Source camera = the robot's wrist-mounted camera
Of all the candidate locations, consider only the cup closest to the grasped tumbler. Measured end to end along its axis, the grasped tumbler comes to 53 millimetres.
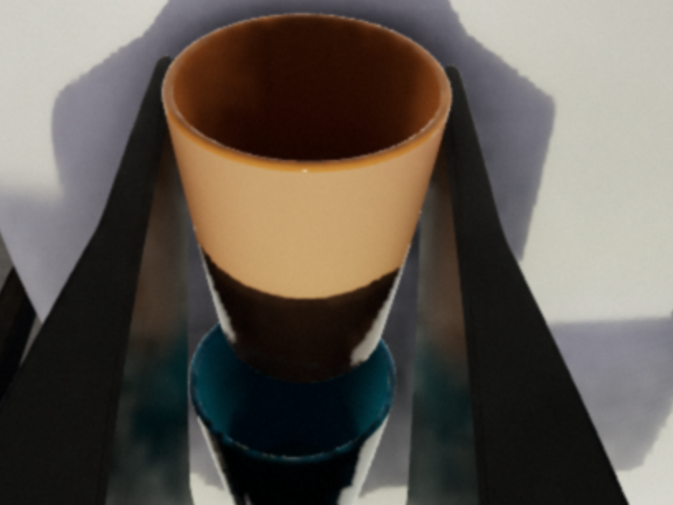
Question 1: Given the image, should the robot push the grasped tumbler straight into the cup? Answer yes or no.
No. Shift the grasped tumbler 2 mm left and 4 mm towards the camera. Then push it straight in.
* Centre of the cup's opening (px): (292, 373)
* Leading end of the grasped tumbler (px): (302, 320)
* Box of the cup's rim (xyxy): [196, 302, 389, 456]
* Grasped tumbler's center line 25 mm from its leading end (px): (304, 222)
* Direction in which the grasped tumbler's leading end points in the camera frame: [-0.04, 0.74, 0.67]
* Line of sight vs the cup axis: 37.1°
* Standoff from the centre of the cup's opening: 12 mm
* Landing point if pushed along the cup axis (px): (302, 358)
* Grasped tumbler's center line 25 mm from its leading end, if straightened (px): (304, 219)
